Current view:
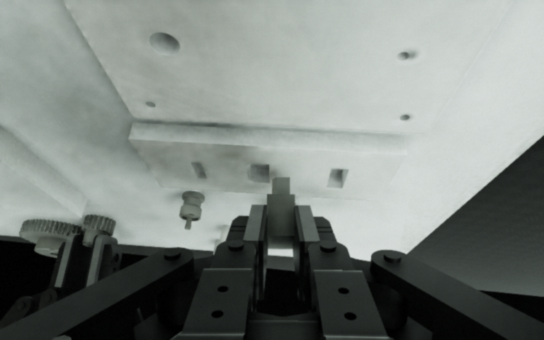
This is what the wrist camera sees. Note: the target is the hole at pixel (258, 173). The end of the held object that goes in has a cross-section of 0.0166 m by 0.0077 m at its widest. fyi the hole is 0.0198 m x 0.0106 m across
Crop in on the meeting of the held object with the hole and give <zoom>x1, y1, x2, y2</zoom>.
<zoom>230, 110, 370, 250</zoom>
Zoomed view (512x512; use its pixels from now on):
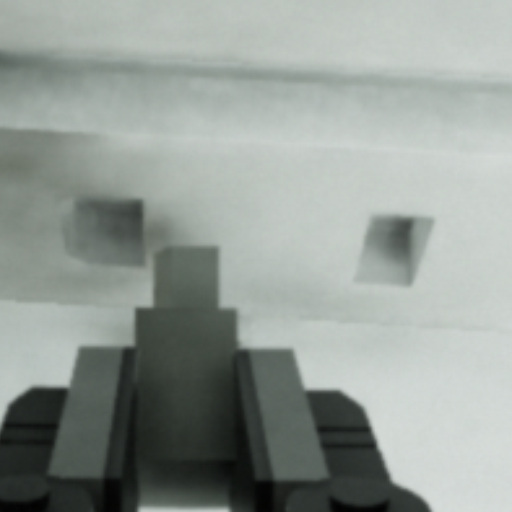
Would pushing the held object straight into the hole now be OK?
No. Tilt the held object's back end 4 degrees to the left, pivoting on its leading end. Shift the held object 11 mm to the left and 5 mm further from the camera. Then slide it straight in.
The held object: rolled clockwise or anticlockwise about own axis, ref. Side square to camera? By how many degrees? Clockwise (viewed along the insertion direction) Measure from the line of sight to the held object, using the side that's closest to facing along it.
0 degrees
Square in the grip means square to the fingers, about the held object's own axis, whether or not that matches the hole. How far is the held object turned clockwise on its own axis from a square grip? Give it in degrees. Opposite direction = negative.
0
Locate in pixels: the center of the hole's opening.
x=103, y=233
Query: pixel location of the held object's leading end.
x=186, y=274
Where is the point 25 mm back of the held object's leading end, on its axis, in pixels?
x=184, y=471
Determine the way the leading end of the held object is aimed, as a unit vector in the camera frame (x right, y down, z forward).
[0.02, -0.90, 0.44]
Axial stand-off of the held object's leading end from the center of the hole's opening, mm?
7 mm
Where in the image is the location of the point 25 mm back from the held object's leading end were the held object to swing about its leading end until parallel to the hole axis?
x=171, y=469
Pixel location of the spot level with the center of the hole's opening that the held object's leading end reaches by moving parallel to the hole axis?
x=190, y=224
